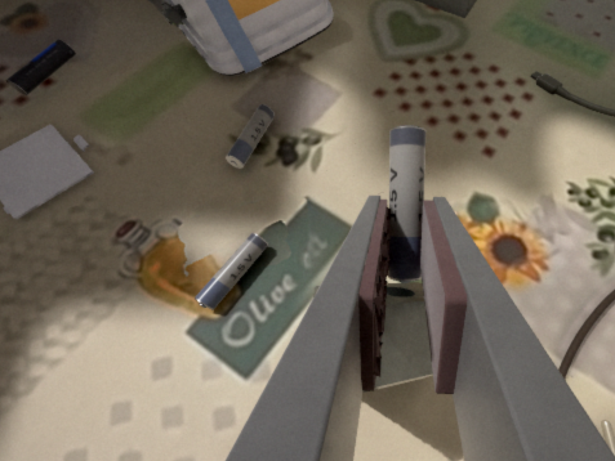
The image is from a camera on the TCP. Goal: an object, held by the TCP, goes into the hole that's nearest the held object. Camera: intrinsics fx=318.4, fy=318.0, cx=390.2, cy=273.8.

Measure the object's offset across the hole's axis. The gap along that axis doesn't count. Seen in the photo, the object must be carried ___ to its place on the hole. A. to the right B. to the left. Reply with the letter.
B

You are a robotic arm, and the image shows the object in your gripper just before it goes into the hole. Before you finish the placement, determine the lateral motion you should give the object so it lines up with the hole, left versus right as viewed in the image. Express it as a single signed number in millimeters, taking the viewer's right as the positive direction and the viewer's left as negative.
-2 mm

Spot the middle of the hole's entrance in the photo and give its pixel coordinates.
x=396, y=291

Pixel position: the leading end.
x=404, y=282

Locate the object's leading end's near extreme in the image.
x=404, y=285

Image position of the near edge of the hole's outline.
x=396, y=296

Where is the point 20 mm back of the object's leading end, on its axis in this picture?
x=406, y=216

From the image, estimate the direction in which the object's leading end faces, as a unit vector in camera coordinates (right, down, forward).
[-0.01, 0.98, 0.19]

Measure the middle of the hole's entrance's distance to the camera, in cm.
9.9 cm

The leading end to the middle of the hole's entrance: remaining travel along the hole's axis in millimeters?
3 mm

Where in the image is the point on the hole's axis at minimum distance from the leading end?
x=398, y=281

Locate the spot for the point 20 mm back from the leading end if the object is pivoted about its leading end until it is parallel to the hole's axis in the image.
x=412, y=216

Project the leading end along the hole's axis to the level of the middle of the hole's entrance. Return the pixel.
x=403, y=292

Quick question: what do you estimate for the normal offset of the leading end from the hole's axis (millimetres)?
2
